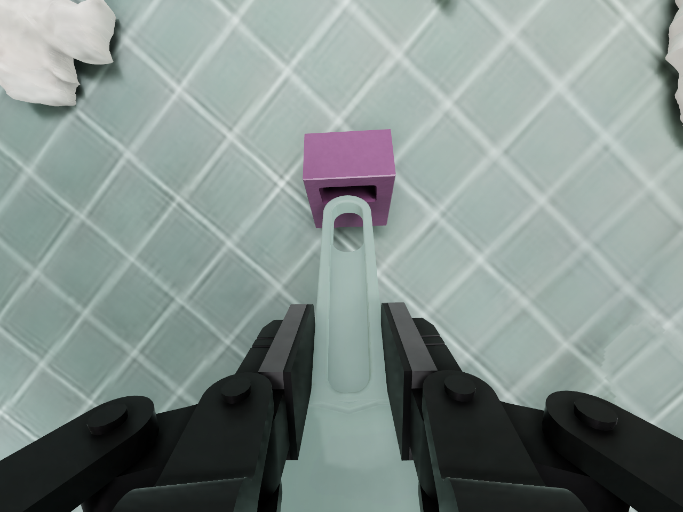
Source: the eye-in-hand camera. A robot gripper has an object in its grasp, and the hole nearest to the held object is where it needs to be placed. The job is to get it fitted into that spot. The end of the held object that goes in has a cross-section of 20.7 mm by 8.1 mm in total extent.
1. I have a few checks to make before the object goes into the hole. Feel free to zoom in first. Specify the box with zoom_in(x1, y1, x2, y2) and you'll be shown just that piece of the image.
zoom_in(210, 110, 460, 360)
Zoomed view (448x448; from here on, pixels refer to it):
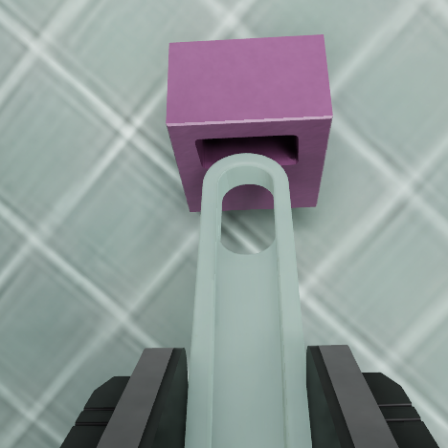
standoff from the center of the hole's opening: 1 mm

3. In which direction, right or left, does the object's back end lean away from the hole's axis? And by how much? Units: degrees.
left, 1°

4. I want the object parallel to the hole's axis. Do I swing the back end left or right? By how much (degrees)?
right, 1°
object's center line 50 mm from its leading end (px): x=248, y=345

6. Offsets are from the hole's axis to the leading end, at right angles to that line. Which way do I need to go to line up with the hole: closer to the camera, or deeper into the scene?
Closer to the camera.

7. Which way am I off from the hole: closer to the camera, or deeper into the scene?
Deeper into the scene.
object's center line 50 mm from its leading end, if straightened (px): x=254, y=359
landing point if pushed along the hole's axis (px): x=247, y=158
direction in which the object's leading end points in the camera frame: [0.01, -0.83, 0.56]

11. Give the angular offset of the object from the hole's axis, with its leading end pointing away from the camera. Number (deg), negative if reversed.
10

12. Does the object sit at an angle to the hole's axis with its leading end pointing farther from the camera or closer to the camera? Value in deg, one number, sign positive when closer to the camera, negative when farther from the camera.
-10
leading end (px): x=247, y=162

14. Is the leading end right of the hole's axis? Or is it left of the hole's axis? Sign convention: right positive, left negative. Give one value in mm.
0
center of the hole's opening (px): x=248, y=152
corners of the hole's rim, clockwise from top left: x=194, y=139, x=300, y=134, x=297, y=164, x=200, y=169
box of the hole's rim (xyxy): [194, 134, 300, 169]
